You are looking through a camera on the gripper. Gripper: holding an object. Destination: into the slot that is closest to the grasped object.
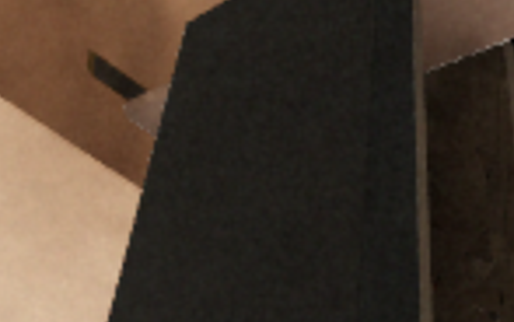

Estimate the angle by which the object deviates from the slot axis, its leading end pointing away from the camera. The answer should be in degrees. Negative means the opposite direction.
2
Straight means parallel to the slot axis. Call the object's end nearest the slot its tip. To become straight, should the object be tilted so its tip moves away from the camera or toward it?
It should be tilted so its tip moves toward the camera.
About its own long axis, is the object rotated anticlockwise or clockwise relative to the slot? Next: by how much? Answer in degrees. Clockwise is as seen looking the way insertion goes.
anticlockwise, 1°
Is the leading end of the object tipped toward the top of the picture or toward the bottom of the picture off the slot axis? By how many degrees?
up, 2°
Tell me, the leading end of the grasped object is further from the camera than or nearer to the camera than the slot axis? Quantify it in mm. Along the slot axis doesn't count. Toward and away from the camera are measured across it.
nearer, 2 mm
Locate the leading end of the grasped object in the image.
[155, 136]
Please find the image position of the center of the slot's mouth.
[136, 94]
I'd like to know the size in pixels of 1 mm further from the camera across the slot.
6.0
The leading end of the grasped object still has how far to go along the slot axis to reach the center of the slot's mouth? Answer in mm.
2 mm
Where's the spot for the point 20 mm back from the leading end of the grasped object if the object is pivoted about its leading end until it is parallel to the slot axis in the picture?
[279, 75]
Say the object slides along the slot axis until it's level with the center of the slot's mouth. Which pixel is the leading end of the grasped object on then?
[142, 142]
